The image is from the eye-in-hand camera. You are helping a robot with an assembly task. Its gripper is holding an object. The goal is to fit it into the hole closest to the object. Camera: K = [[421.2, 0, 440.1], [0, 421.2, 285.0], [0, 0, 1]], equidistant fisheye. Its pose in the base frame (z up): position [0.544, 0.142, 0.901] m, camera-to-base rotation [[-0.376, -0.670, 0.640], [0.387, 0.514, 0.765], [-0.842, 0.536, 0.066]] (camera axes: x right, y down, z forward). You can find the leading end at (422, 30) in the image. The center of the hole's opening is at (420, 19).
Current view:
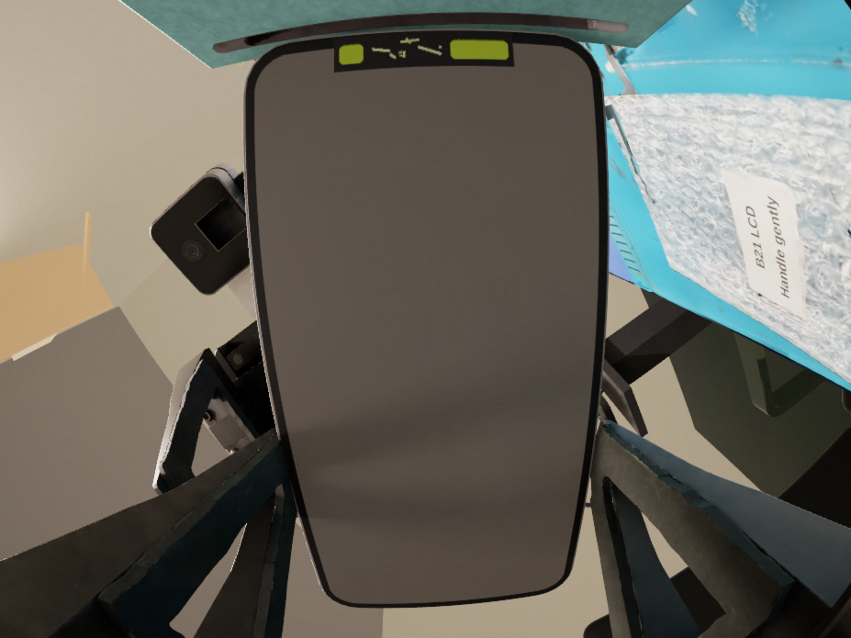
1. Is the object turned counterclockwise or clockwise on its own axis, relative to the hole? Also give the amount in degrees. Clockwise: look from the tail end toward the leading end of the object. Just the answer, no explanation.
1° clockwise
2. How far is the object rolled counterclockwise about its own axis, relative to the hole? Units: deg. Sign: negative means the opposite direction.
-1
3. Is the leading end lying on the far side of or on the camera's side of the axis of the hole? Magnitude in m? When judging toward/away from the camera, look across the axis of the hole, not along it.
0.000 m
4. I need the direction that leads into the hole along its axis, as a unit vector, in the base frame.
[0.61, -0.62, -0.49]
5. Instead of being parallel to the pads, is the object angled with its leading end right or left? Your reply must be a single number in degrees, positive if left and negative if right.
2
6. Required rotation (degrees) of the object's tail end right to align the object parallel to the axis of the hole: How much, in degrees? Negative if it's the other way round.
1
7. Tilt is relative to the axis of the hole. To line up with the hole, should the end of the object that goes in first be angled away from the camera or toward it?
away
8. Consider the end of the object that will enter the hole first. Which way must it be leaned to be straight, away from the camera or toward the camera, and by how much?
Away from the camera, 4°
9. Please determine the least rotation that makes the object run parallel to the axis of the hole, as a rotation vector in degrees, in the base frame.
[1, -2, 4]
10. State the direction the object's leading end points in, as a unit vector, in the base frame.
[0.55, -0.66, -0.50]
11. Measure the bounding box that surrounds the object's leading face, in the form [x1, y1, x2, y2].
[265, 33, 578, 48]
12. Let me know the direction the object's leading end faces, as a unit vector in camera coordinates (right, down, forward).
[-0.04, -0.98, -0.19]
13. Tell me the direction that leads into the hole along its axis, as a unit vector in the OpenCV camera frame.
[-0.05, -0.99, -0.11]
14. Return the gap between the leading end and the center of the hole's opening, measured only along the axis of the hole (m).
0.003
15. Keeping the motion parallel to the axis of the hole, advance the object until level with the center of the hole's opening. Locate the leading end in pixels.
(422, 19)
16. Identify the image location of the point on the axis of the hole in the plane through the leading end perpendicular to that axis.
(421, 30)
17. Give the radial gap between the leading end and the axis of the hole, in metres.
0.000
